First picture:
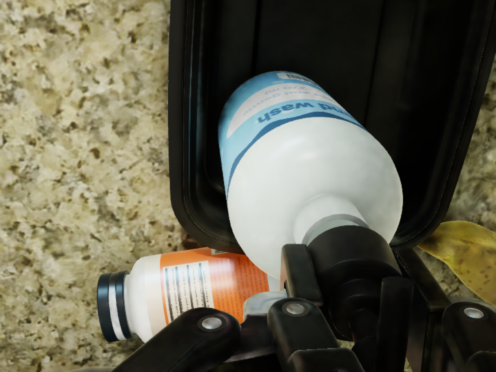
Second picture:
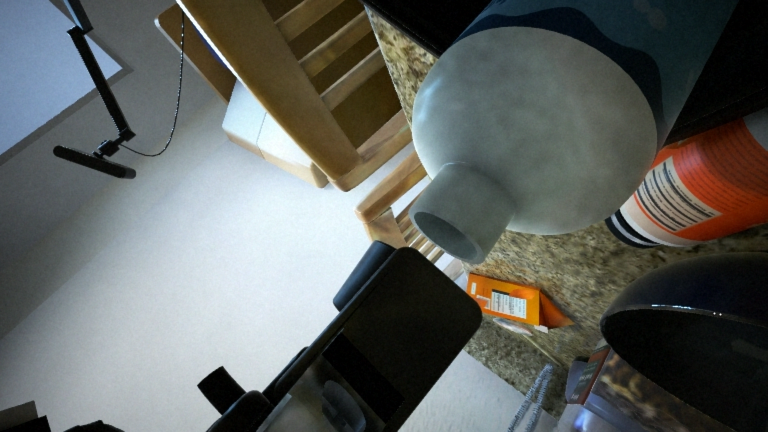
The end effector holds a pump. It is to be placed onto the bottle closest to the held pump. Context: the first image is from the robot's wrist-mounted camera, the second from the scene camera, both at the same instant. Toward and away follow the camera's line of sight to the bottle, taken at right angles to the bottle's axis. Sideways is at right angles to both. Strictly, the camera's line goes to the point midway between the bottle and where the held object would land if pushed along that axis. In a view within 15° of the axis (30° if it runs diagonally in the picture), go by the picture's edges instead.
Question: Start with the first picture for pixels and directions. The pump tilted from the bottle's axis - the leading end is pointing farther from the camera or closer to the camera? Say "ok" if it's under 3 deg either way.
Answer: ok
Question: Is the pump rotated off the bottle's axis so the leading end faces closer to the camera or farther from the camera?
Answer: Closer
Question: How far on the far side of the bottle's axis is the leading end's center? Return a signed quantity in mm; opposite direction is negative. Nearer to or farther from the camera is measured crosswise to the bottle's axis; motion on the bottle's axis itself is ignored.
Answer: -0.4
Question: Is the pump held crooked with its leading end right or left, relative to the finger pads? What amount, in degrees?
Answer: 0 deg
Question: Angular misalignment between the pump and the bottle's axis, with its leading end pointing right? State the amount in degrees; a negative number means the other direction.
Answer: +7
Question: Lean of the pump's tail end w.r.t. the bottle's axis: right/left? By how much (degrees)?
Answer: Left, 7 deg
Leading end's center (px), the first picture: (346, 264)
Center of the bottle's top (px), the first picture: (337, 248)
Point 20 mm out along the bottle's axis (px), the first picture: (354, 279)
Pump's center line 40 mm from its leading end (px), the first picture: (373, 357)
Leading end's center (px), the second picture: (418, 268)
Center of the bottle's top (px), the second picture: (443, 236)
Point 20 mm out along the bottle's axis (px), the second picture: (399, 296)
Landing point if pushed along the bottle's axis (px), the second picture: (442, 235)
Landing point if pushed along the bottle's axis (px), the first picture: (337, 247)
